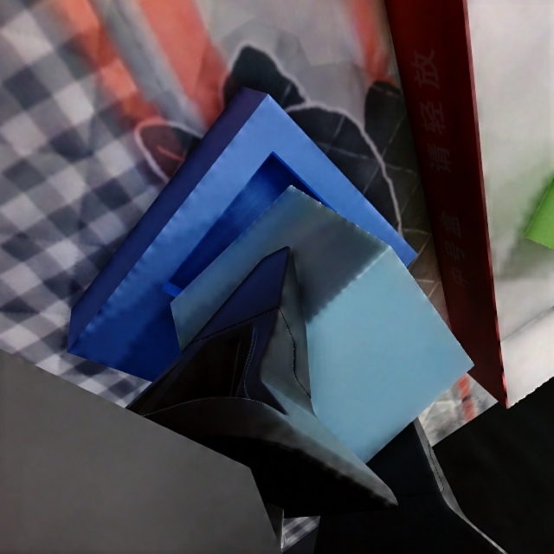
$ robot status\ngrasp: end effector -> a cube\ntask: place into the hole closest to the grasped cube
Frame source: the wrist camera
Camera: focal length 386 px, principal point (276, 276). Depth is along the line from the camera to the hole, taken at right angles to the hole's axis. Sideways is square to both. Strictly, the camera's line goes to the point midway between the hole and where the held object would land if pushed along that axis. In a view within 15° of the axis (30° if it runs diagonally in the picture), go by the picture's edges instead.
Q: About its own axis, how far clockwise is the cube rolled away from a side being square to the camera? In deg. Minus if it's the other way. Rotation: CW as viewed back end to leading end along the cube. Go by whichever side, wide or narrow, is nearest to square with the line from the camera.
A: -8

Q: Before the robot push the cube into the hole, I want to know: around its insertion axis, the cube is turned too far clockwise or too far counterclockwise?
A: Too far clockwise

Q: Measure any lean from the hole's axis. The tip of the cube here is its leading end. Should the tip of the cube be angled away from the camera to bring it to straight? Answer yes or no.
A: no

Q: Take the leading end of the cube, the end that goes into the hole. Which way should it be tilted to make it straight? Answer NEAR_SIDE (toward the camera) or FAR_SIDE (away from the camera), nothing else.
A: NEAR_SIDE

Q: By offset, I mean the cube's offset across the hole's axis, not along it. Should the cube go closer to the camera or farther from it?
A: Closer

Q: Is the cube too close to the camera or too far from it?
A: Too far

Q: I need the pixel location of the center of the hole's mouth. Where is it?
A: (274, 265)

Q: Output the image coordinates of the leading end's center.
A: (279, 291)

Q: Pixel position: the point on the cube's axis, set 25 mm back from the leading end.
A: (304, 324)

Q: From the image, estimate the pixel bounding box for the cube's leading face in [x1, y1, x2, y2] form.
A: [169, 183, 370, 375]

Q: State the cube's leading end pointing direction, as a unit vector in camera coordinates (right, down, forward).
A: [-0.34, -0.43, 0.84]

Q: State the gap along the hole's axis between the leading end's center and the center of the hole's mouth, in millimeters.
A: 7.7

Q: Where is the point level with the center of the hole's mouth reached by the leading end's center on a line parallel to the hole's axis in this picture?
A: (272, 281)
